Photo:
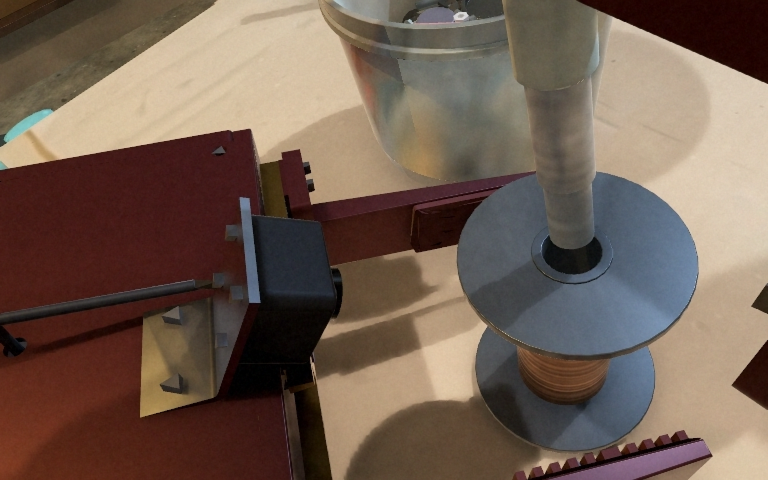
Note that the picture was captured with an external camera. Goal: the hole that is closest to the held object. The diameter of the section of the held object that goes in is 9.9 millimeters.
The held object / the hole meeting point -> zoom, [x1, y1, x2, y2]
[470, 140, 660, 330]
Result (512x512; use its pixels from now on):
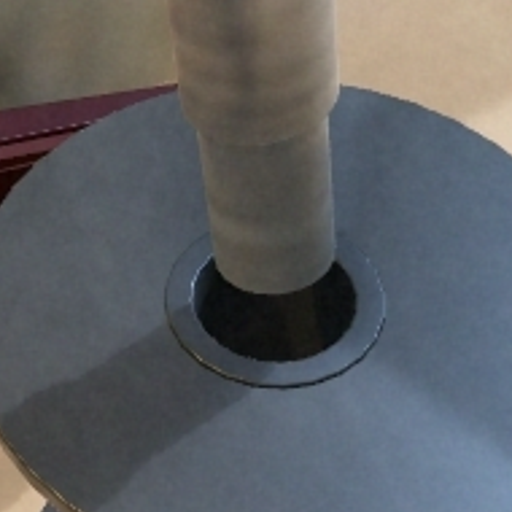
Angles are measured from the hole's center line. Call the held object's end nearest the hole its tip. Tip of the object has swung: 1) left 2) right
2
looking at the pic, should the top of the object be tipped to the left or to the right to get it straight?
right
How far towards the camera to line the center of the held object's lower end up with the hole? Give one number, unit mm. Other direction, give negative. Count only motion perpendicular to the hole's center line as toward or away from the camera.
0
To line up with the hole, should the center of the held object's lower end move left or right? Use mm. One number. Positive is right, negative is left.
0
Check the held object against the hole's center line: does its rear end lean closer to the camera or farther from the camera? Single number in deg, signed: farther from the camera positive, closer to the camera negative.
6
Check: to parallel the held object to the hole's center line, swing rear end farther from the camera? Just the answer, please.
no
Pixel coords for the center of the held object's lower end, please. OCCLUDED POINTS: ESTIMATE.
(274, 259)
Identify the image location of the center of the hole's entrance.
(273, 297)
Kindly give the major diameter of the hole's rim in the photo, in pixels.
160
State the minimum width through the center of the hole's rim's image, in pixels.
123
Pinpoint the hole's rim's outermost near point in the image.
(268, 361)
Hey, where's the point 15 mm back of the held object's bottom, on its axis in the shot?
(262, 131)
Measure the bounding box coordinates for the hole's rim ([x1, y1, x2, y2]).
[194, 237, 354, 361]
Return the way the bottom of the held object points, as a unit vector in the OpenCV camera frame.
[0.28, 0.68, 0.67]
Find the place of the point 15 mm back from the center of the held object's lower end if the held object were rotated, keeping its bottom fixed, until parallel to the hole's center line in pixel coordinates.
(284, 144)
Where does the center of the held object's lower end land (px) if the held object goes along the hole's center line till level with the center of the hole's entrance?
(271, 298)
